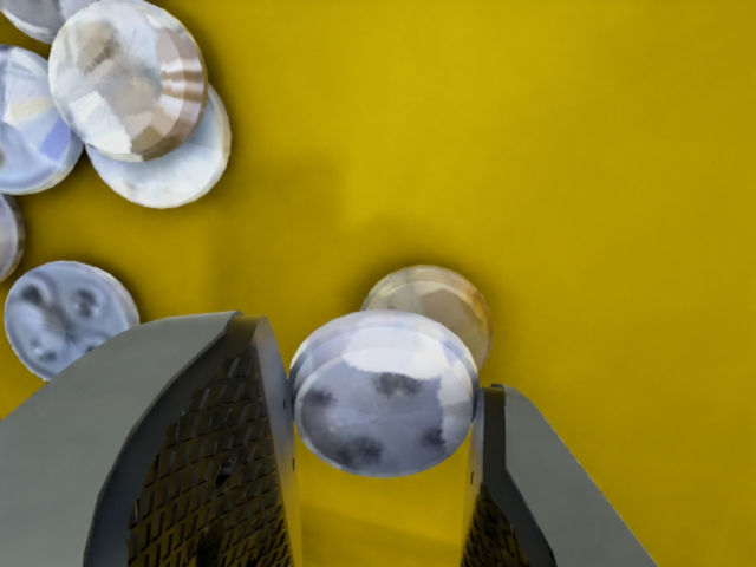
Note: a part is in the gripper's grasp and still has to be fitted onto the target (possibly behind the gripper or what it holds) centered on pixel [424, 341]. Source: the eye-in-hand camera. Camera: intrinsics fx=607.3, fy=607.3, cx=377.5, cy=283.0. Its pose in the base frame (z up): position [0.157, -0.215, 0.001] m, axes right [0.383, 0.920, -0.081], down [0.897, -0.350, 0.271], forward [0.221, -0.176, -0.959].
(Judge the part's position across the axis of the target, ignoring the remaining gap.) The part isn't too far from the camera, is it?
No, it isn't.

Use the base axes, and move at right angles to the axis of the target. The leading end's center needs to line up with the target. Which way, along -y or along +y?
+y

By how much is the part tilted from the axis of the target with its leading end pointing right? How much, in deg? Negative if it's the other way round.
-5.1

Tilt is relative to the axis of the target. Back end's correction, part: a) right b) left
b

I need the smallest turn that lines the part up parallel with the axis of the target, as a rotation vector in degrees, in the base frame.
[-3, -17, 0]

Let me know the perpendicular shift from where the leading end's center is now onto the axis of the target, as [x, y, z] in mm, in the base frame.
[6.3, 3.4, 0.0]

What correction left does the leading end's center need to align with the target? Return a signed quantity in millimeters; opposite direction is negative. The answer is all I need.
-5.8

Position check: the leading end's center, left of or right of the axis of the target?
Left

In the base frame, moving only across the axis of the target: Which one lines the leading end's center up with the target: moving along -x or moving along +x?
+x

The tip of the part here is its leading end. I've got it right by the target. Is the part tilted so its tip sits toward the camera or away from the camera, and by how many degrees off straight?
Tip toward the camera, 16.4°

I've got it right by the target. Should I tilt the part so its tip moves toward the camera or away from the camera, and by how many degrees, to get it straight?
Tip away from the camera, 16.4°
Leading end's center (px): (383, 384)
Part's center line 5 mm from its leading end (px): (382, 409)
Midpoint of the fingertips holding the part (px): (383, 388)
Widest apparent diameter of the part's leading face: 188 px
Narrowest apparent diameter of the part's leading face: 142 px
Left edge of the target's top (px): (361, 335)
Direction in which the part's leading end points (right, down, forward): [0.01, -0.54, 0.84]
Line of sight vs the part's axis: 41.8 deg
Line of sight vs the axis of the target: 21.1 deg
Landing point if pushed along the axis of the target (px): (394, 317)
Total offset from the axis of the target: 7.1 mm
